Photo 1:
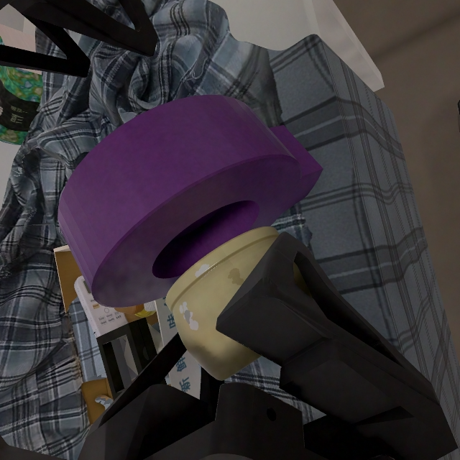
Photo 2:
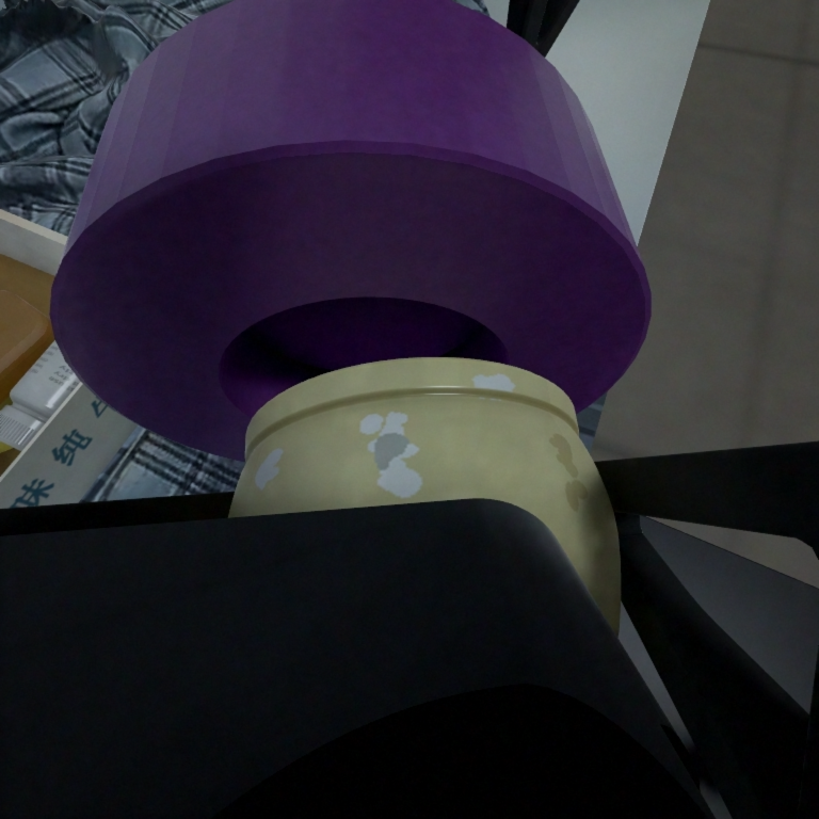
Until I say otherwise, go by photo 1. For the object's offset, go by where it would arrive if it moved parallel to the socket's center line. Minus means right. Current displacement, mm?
1.3 mm

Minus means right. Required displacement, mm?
-1.3 mm

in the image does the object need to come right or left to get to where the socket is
right

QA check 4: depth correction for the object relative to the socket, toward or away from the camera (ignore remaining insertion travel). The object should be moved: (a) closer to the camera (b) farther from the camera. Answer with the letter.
b
